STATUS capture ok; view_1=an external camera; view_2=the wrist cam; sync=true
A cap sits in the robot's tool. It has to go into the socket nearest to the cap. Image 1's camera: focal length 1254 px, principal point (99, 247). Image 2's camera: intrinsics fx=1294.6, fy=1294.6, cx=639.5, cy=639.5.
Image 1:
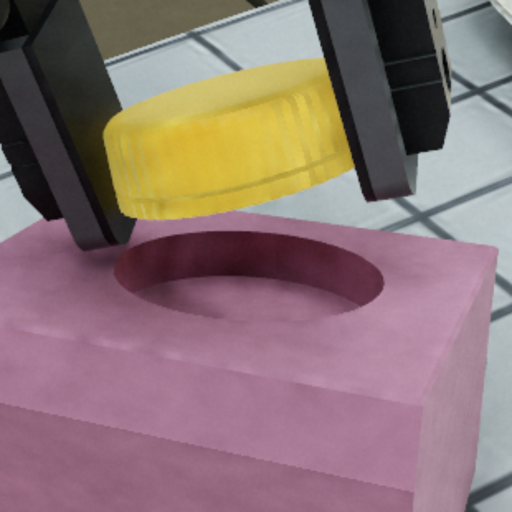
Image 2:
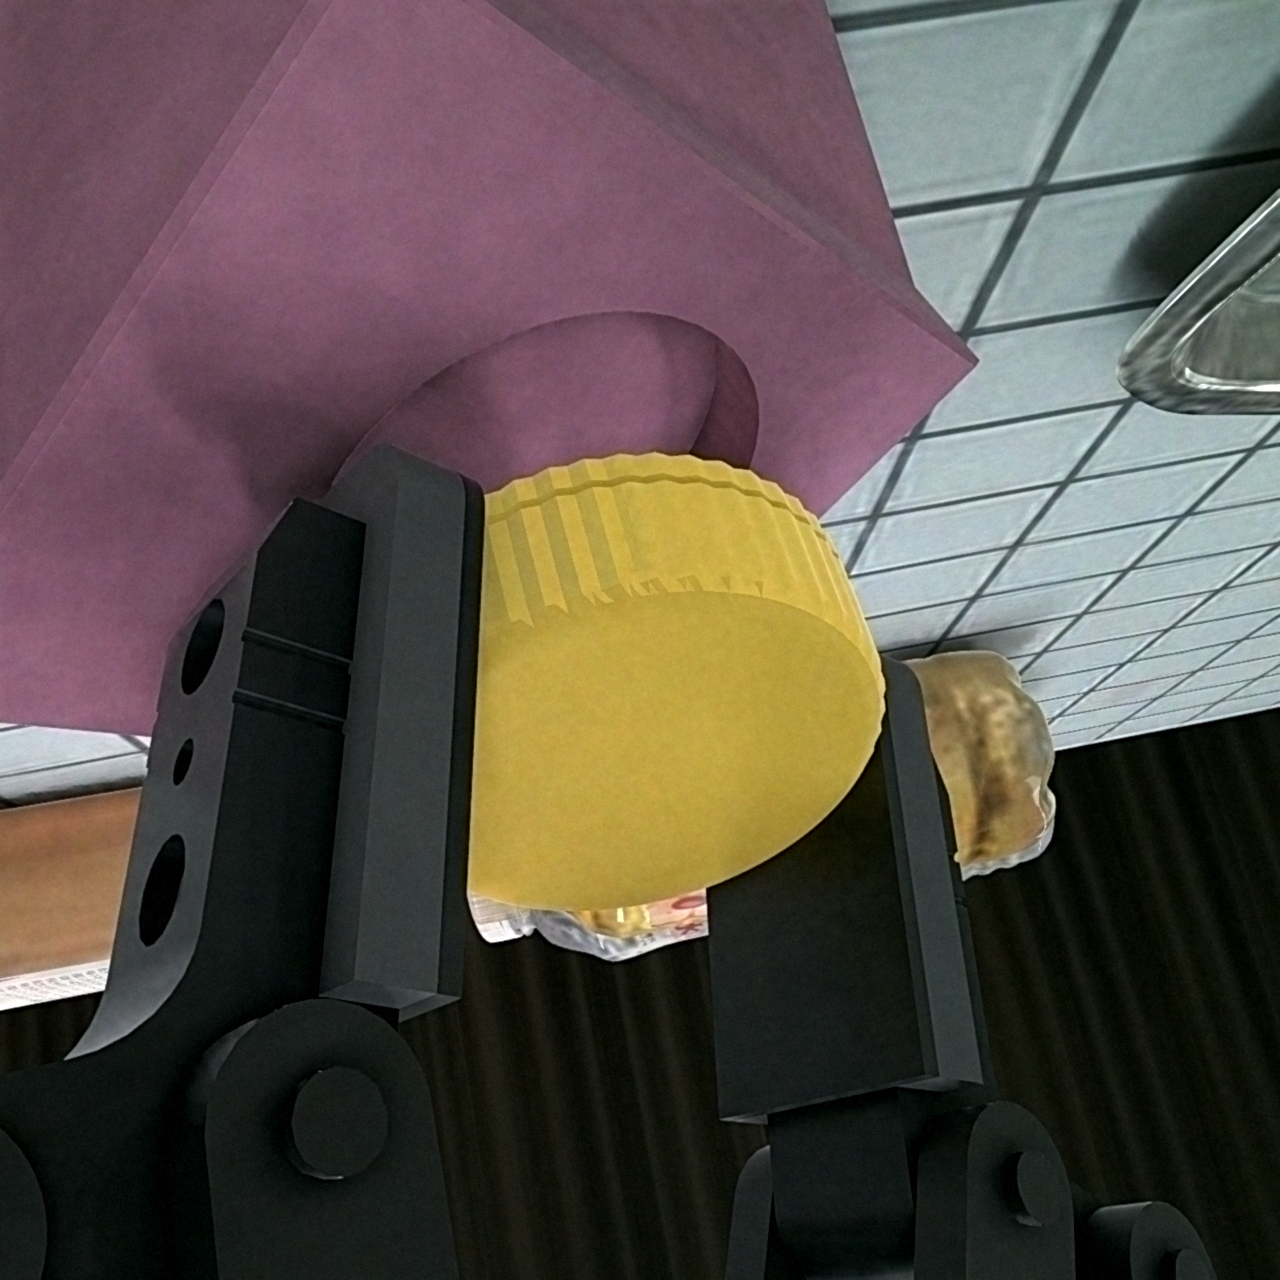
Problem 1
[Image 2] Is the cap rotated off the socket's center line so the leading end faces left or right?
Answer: Right
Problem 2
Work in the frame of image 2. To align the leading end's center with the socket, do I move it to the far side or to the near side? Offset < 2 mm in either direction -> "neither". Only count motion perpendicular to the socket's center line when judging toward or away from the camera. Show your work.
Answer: Image 2: leading end at (609, 645), socket at (547, 508)
Image 1: leading end at (244, 177), socket at (247, 271)
Let g be the gap along the axis, d the offset away from image 2's camera, and s the offset to the right in image 2
s ≈ -1.1 mm
In image 2 it looks 12.2 mm out along the axis: 0.8 g + 0.6 d = 12.2
In image 1 it looks 14.5 mm out along the axis: 0.94 g - 0.24 d + 0.23 s = 14.5
Solving: g = 15.6 mm, d = -0.4 mm
Answer: neither
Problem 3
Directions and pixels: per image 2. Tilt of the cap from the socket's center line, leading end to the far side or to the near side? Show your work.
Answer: If it were straight, the cap would be seen about 60° from end-on
It's seen about 47° from end-on
Its back end leans 60 - 47 = 13° to the near side, so its leading end points to the far side
Answer: Far side
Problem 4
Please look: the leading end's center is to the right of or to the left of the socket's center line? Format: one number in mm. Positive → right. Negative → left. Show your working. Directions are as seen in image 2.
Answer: Leading end at (609, 645), socket at (547, 508)
Gap along the axis ≈ 15.5 mm
Pushed straight in, it lands at (534, 512)
Its miss has a component of 13.0 px left
Scale that way ≈ 11.36 px/mm
Offset = 13.0 / 11.36 = 1.1 mm
Answer: -1.1
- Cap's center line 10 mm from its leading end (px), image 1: (229, 114)
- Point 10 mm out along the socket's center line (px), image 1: (250, 211)
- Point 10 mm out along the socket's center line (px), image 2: (594, 591)
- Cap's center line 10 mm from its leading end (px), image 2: (634, 738)
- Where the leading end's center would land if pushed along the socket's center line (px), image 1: (240, 272)
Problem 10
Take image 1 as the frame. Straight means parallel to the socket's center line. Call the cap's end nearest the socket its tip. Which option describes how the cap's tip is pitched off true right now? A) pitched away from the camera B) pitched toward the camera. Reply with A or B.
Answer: B
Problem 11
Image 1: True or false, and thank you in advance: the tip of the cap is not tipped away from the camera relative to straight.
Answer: True
